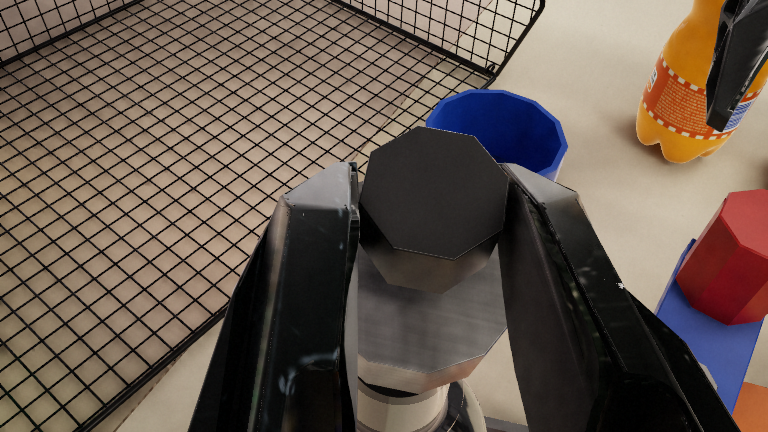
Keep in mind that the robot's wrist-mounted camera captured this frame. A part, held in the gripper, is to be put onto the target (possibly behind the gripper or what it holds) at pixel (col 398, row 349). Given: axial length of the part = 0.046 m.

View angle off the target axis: 29°

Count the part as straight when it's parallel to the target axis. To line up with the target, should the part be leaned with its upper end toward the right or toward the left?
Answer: Its upper end should be leaned toward the left.

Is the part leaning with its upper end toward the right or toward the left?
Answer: Its upper end is leaning toward the right.
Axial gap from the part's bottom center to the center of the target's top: 13 mm

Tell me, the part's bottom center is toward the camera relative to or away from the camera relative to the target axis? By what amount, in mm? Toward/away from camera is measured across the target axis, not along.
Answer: Away, 5 mm
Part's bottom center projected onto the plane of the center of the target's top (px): (405,328)
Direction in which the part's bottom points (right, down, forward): [-0.04, 0.43, 0.90]

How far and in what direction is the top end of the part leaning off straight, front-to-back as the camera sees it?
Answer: 15° toward the camera

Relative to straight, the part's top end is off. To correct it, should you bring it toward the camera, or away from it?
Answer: away
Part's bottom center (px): (409,295)
